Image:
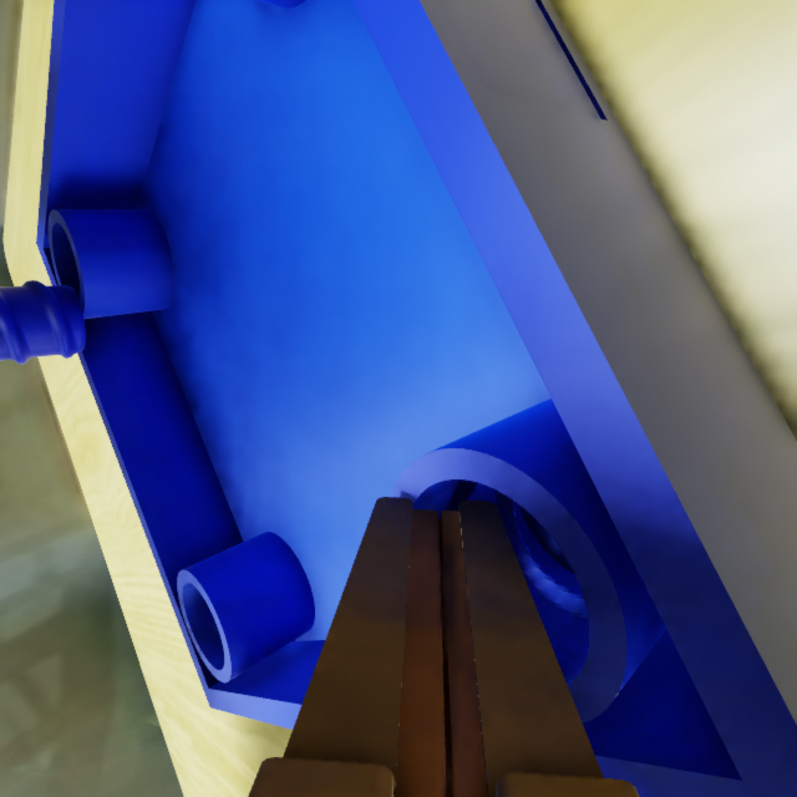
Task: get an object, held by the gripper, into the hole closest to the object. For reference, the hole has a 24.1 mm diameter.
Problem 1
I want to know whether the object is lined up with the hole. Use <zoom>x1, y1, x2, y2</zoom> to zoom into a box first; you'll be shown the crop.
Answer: <zoom>0, 190, 280, 470</zoom>
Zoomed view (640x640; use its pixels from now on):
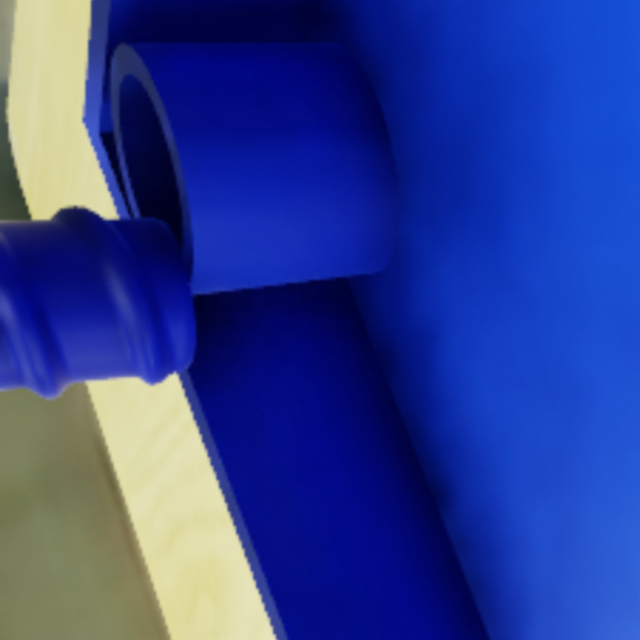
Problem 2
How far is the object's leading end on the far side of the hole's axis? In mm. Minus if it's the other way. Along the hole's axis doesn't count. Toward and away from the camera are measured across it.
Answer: 0.3
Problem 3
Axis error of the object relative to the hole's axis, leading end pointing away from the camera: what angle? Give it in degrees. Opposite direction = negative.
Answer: 1
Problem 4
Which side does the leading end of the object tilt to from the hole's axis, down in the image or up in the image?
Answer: Down
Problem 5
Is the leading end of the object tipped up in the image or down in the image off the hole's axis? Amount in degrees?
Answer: 4° down
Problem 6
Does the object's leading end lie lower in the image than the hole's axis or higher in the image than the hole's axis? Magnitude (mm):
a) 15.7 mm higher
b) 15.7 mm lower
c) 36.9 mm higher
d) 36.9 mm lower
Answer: b
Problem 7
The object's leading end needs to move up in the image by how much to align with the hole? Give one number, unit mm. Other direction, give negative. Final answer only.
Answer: 15.7
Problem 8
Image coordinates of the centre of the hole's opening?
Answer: (150, 173)
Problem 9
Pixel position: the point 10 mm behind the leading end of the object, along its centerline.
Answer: (82, 301)
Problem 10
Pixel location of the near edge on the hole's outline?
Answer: (174, 167)
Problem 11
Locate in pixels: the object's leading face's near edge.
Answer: (193, 297)
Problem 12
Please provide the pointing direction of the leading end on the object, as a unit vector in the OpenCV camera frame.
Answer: [0.72, -0.17, 0.68]
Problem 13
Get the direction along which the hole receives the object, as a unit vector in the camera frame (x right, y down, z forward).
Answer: [0.72, -0.24, 0.65]
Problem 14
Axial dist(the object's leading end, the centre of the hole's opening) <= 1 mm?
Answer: Yes
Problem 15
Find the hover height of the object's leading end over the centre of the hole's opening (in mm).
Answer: 0.8
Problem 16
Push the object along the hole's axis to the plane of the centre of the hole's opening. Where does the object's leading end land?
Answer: (179, 295)
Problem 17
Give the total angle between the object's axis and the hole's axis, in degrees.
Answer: 4
